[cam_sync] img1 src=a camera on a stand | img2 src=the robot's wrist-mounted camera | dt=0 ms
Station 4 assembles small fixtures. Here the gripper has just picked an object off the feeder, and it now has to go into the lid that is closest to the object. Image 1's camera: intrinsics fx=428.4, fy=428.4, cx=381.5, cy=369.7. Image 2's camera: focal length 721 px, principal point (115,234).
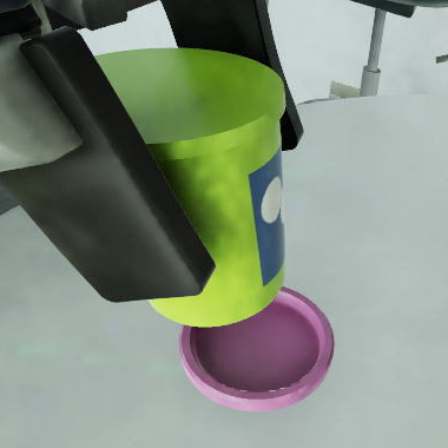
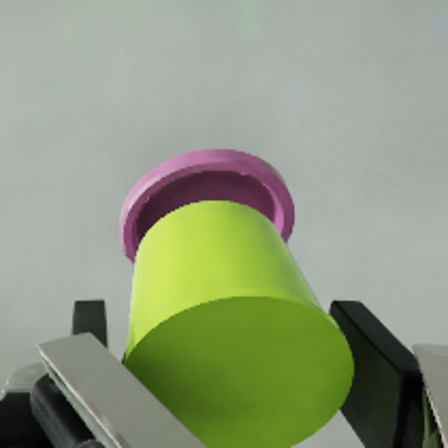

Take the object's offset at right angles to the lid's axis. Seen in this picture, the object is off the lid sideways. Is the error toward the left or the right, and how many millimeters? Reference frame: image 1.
Toward the left, 9.4 mm
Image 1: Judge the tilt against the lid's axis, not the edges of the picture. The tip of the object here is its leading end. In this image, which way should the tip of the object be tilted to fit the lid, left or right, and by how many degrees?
Left, 6 degrees
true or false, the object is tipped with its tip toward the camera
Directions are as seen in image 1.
true
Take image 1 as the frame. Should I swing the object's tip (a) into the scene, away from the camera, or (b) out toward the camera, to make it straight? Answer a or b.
a
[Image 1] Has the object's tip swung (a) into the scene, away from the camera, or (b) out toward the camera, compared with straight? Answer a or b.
b
